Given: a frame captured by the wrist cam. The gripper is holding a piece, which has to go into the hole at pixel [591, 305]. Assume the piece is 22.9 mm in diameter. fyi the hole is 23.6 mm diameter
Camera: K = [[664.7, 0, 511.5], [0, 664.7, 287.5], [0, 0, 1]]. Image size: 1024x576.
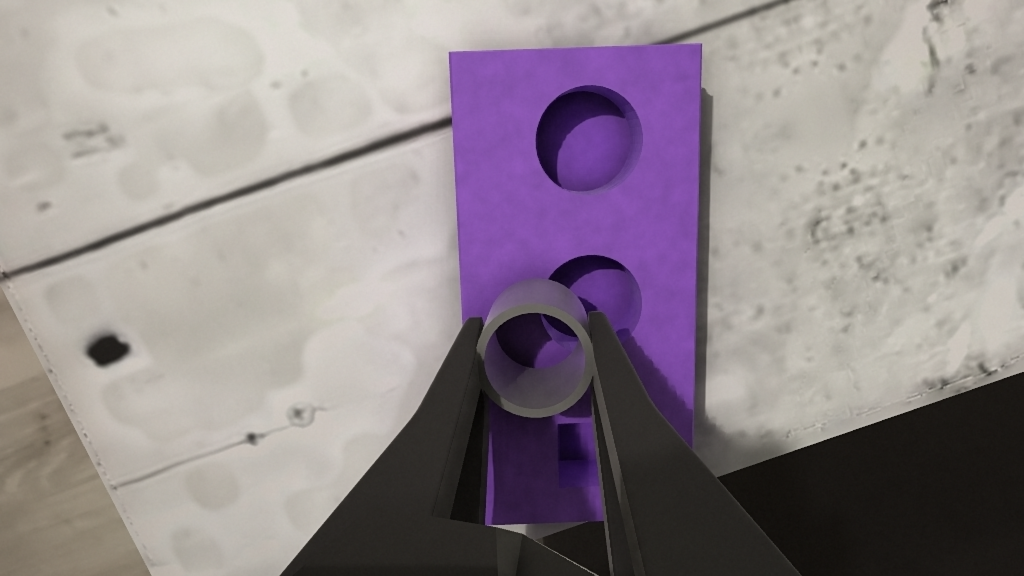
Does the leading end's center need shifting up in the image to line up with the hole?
Yes

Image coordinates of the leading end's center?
x=537, y=327

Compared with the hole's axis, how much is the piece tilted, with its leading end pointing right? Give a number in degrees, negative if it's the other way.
4.5

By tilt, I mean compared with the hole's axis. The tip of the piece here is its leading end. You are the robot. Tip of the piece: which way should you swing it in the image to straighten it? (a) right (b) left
b

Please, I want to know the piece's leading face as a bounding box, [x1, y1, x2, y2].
[487, 278, 588, 375]

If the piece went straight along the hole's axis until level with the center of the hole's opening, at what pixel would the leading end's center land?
x=536, y=324

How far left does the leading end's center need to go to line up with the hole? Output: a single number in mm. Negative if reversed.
-12.5

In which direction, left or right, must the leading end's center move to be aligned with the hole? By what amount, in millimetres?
12.5 mm right

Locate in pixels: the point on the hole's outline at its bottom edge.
x=589, y=354

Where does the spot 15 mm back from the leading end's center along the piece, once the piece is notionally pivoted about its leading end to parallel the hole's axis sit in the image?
x=541, y=346

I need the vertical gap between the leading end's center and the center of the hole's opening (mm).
3.2

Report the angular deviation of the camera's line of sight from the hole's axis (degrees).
15.1

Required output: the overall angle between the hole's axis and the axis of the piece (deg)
4.6
